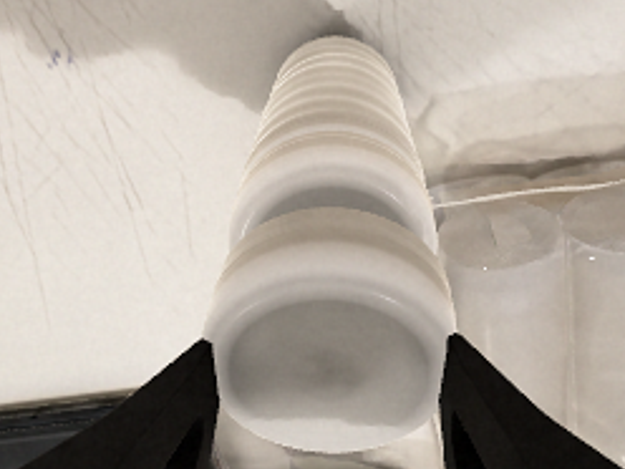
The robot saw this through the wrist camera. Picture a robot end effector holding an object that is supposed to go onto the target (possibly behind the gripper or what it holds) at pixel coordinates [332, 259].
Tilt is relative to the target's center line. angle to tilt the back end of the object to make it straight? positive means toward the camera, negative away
+2°
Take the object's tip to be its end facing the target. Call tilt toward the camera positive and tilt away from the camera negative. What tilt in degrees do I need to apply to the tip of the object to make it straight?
-2°
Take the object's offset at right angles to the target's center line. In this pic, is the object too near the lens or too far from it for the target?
Too far
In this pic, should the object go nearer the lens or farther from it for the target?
Nearer
